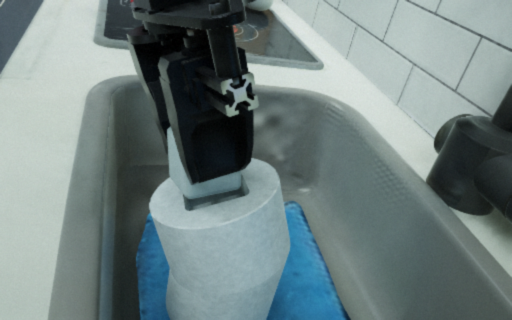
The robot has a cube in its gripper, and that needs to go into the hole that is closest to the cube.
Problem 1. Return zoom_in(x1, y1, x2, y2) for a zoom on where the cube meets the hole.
zoom_in(120, 110, 250, 240)
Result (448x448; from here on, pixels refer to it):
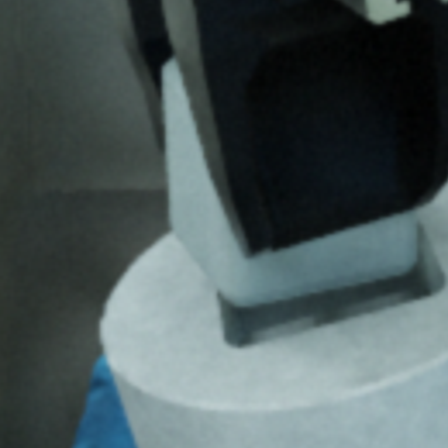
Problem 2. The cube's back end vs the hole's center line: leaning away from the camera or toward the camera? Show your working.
If it were straight, the cube would be seen about 62° from end-on
It's seen about 64° from end-on
Its back end leans 64 - 62 = 2° away from the camera, so its leading end points toward the camera
Answer: away
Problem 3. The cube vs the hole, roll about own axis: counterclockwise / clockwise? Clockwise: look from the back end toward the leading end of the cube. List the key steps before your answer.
Across its leading end, its midline runs from (197, 273) to (379, 238)
Matched to the hole, that would run from (193, 262) to (387, 248)
So it's rolled about 15° counterclockwise
Answer: counterclockwise
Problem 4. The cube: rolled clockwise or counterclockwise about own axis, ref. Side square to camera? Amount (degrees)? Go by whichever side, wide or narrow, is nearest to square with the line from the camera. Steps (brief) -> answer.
Across its leading end, its midline runs from (197, 273) to (379, 238)
Square to the camera, that would run from (193, 258) to (388, 252)
So it's rolled about 21° counterclockwise
Answer: 21 deg counterclockwise
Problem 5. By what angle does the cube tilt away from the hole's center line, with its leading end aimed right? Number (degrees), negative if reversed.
-12
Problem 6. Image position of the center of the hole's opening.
(324, 267)
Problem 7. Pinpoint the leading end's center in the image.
(291, 255)
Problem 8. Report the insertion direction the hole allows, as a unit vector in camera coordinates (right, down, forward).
[0.17, 0.88, 0.45]
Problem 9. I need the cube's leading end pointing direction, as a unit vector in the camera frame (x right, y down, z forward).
[-0.03, 0.92, 0.38]
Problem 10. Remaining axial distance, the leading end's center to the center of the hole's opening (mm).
2.6 mm
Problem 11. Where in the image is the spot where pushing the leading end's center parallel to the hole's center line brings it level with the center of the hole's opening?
(296, 272)
